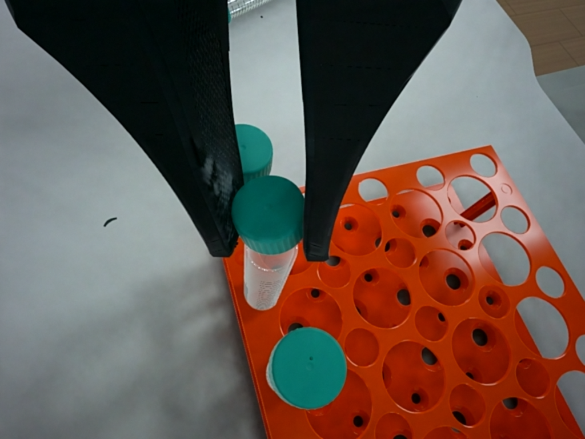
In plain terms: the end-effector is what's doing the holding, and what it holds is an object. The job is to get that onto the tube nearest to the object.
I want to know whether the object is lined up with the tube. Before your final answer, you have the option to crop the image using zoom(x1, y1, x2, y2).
zoom(200, 140, 360, 300)
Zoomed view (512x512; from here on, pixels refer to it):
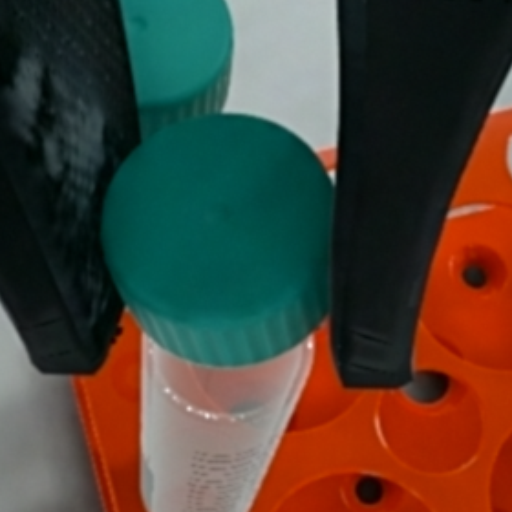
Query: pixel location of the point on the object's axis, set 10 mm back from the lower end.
(217, 215)
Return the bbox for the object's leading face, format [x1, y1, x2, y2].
[121, 162, 345, 369]
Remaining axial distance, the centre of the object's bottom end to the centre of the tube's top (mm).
5.2 mm
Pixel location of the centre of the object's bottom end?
(232, 261)
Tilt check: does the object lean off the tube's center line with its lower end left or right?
right
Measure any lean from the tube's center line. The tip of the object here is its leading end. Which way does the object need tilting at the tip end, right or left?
Left
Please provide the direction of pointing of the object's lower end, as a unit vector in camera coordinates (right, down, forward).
[0.08, 0.41, 0.91]
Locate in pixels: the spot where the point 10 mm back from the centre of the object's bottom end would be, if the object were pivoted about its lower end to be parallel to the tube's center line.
(242, 217)
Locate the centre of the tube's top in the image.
(228, 341)
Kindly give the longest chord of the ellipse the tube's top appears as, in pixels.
173 px
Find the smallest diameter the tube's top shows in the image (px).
162 px
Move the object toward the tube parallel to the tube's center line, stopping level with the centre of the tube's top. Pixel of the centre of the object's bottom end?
(228, 282)
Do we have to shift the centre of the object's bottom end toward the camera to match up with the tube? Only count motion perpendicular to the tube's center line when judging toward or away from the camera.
yes
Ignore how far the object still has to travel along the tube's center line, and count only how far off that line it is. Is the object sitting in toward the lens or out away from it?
out
